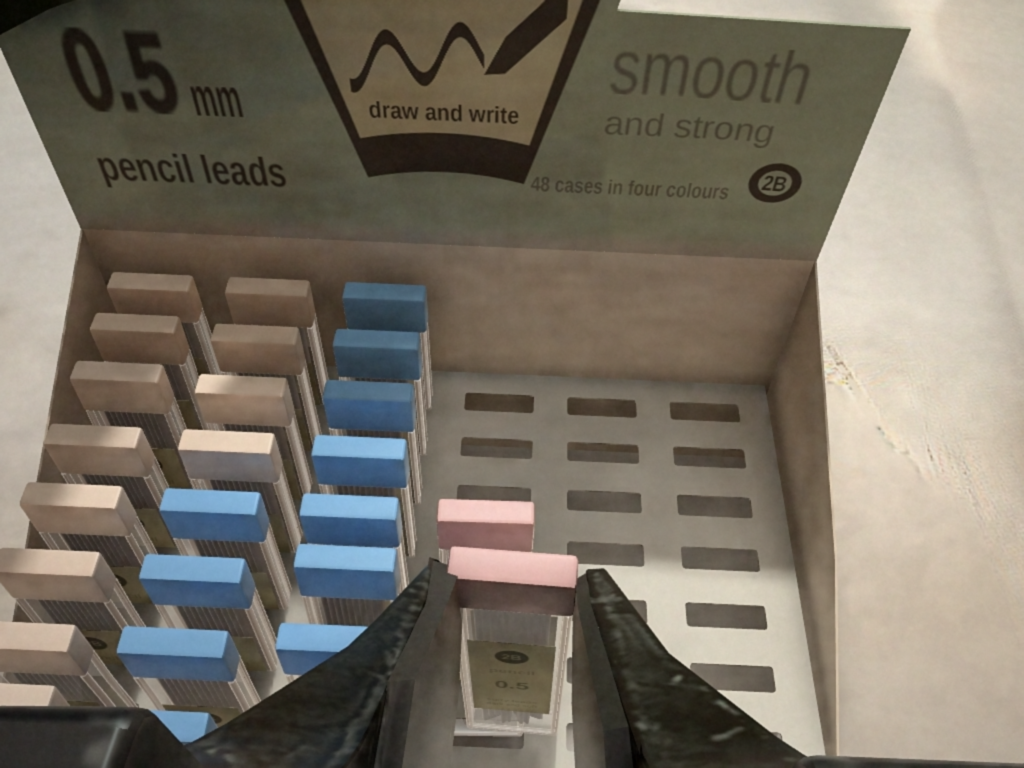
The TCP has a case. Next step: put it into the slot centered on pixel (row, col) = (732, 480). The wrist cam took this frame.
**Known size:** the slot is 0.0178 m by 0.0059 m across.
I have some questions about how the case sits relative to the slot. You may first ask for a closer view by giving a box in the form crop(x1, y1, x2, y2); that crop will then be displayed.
crop(390, 478, 680, 768)
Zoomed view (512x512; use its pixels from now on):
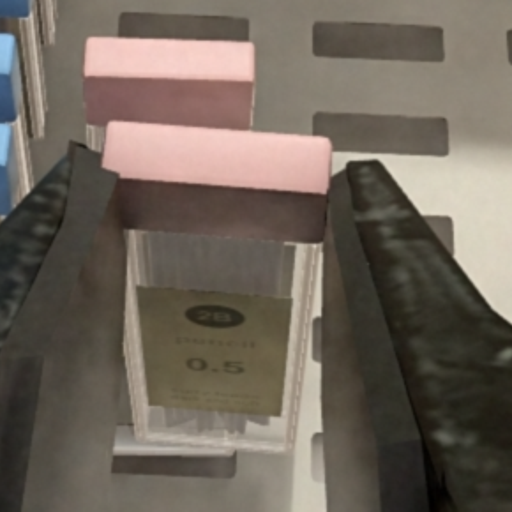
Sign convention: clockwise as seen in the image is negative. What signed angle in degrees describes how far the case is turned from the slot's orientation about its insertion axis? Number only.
-3
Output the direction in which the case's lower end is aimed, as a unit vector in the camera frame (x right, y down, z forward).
[0.00, 0.57, 0.82]
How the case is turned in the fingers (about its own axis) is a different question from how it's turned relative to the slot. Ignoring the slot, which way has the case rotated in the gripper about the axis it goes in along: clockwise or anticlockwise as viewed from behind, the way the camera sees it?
clockwise
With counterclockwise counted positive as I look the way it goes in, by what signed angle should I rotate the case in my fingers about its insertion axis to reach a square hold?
3°
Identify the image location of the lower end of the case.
(216, 426)
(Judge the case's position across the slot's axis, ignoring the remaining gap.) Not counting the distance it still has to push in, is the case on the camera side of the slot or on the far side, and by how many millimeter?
On the far side, 1.9 mm.
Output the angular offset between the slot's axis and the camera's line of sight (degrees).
20°
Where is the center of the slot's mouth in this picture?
(159, 450)
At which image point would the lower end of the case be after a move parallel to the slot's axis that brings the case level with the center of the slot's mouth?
(216, 435)
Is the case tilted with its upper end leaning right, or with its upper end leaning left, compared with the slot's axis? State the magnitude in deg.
Left, 1°
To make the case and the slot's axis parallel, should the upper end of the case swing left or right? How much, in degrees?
Right, 1°
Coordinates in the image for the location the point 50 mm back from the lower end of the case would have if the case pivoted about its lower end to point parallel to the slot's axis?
(231, 225)
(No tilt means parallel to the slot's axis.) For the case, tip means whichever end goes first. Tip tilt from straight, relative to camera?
4° away from the camera.
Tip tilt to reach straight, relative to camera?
4° toward the camera.
